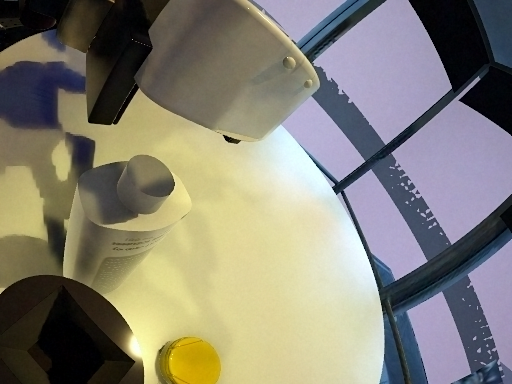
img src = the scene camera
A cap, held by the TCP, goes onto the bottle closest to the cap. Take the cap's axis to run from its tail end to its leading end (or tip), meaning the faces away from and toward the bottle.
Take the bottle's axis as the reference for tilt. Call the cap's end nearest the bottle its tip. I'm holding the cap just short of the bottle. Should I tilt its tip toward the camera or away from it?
Away from the camera.
